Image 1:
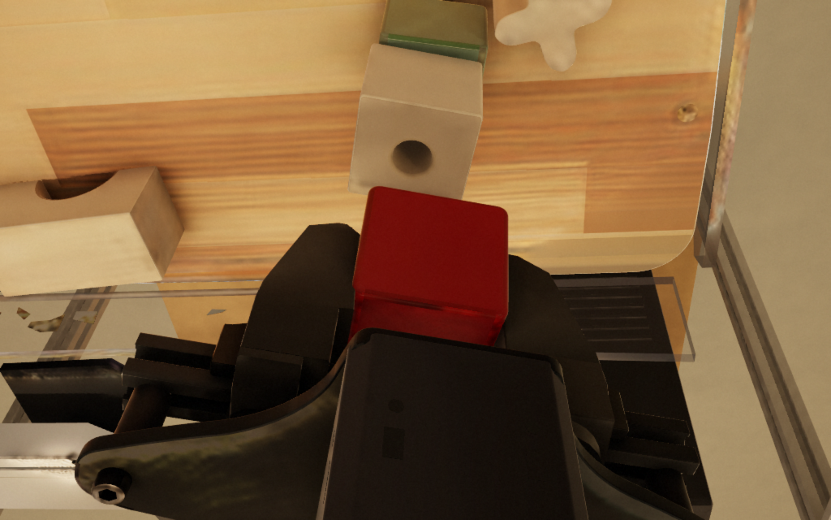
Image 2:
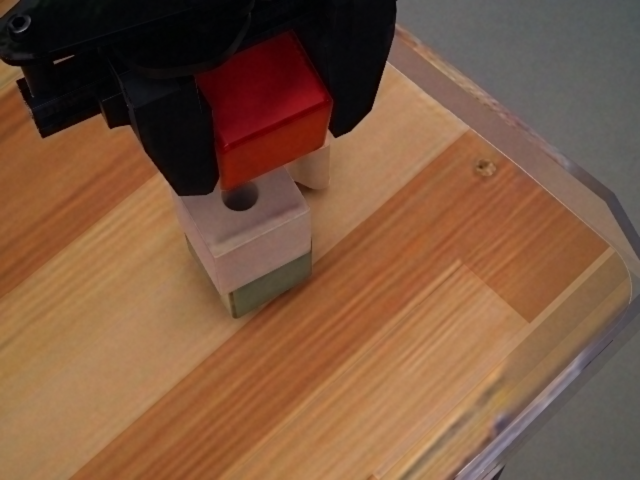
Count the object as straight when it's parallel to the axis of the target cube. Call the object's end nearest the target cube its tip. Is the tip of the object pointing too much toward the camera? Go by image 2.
No

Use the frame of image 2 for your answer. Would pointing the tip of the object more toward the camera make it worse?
No

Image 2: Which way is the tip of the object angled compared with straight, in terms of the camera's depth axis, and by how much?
Away from the camera, 8°

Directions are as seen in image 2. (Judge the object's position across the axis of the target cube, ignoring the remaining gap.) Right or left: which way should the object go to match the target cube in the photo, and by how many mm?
Left, 5 mm

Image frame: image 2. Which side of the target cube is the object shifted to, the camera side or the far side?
The far side, 2 mm.

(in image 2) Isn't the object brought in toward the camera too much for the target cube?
No

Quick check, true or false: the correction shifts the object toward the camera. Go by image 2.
True

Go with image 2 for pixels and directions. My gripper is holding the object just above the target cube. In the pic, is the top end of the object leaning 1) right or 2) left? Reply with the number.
1

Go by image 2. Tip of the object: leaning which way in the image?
Left
